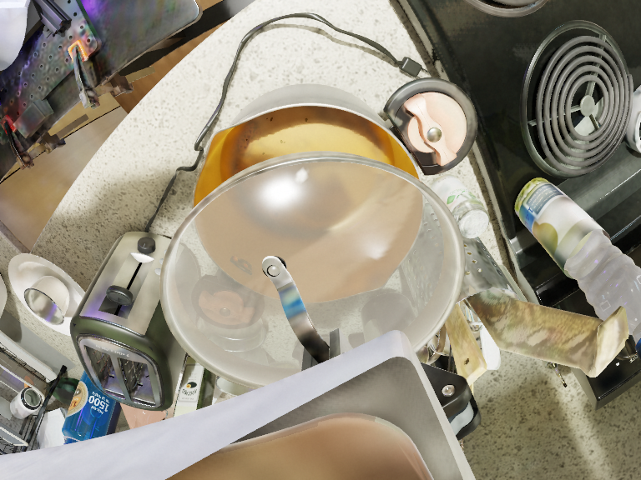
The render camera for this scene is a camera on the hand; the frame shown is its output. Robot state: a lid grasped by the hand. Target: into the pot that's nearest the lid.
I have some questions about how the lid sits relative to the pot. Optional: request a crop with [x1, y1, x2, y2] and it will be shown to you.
[60, 10, 460, 410]
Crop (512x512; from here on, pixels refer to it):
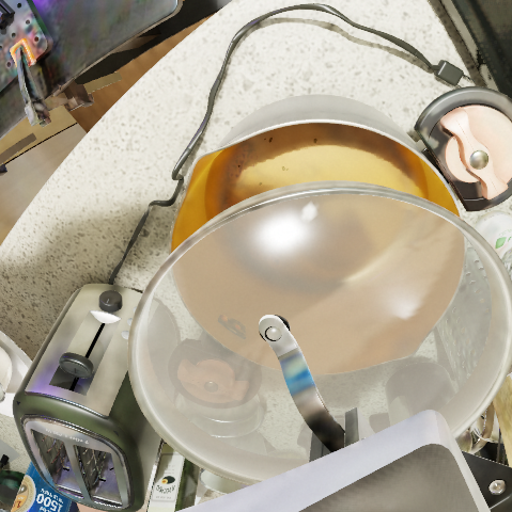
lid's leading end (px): (326, 354)

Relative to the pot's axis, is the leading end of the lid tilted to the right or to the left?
left

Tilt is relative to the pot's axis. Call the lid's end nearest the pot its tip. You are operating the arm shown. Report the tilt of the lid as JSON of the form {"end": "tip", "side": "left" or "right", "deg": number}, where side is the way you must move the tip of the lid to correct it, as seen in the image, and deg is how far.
{"end": "tip", "side": "right", "deg": 6}

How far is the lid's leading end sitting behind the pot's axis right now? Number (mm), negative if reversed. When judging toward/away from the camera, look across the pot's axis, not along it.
12.3
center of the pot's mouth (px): (320, 271)
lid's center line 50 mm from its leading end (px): (340, 416)
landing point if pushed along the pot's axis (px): (322, 284)

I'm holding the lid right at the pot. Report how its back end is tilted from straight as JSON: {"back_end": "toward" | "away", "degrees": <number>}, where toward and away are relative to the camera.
{"back_end": "toward", "degrees": 3}

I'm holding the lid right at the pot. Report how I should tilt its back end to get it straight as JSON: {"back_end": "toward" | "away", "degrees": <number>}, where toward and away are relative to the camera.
{"back_end": "away", "degrees": 3}
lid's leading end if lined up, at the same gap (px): (323, 339)
